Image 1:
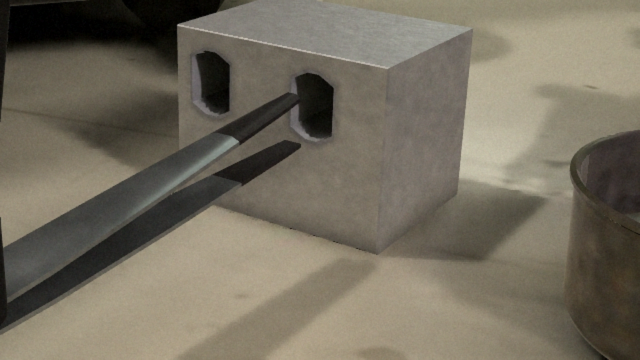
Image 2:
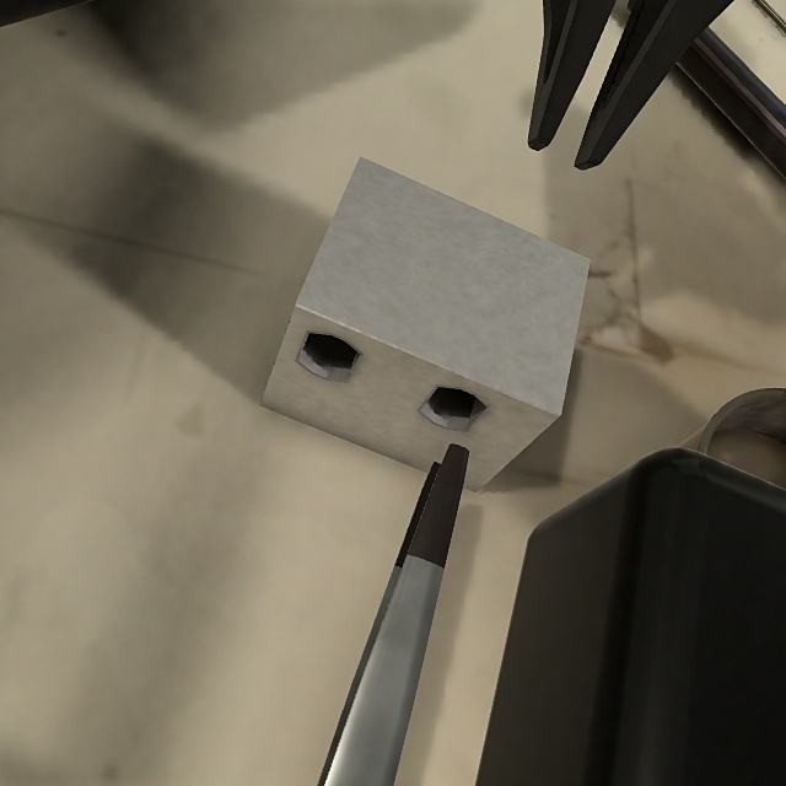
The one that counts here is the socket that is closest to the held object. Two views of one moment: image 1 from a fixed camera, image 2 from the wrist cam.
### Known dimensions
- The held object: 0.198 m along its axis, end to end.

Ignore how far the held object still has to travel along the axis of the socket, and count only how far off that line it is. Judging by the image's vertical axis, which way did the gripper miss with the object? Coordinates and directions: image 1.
Down

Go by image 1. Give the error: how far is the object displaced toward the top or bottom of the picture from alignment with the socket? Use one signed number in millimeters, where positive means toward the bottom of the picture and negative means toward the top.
+1.1 mm

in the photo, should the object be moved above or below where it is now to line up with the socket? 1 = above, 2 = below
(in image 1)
1

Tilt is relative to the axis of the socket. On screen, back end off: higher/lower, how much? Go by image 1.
Lower, 3°

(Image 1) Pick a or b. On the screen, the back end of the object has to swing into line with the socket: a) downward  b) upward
b

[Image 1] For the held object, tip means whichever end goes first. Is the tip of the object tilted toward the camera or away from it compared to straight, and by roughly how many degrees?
Toward the camera, 2°

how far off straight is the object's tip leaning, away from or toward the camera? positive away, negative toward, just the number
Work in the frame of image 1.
-2°

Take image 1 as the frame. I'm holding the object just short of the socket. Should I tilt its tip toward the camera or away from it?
Away from the camera.

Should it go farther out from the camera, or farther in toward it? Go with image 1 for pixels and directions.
Farther out from the camera, 2.5 mm.

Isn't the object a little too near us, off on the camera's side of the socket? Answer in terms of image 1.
Yes
